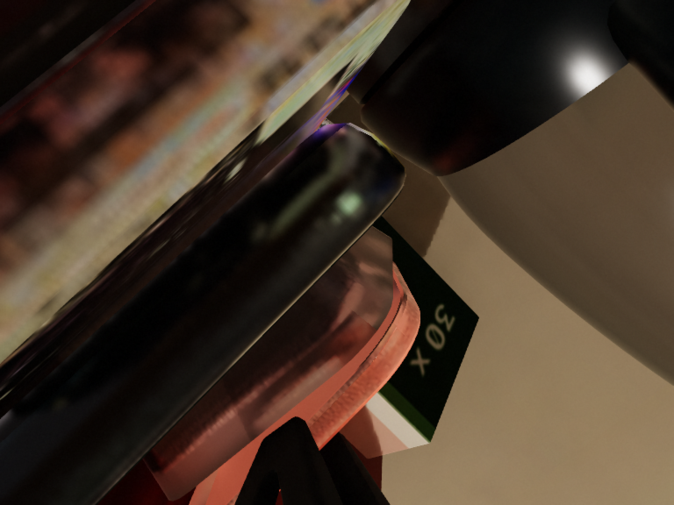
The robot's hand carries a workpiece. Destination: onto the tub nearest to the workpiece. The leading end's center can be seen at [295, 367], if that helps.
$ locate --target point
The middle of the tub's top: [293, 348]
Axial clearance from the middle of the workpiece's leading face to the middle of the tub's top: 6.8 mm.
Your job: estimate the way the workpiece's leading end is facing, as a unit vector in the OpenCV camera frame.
[-0.74, -0.66, -0.13]

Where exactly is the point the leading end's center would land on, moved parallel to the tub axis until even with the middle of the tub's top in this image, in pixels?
[283, 355]

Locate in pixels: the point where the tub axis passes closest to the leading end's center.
[306, 361]

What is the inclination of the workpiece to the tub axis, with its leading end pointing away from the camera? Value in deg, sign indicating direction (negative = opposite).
1

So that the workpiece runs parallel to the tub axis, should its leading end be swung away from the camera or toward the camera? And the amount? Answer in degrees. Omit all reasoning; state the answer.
Toward, 1°

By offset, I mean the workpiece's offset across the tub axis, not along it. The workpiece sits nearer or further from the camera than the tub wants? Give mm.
Further, 5.4 mm.

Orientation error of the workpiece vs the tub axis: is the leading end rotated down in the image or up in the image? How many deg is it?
Down, 4°

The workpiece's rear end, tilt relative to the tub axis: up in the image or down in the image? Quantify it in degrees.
Up, 4°

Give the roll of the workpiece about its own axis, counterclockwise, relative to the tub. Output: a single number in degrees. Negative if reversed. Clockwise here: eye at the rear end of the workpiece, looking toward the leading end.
-8
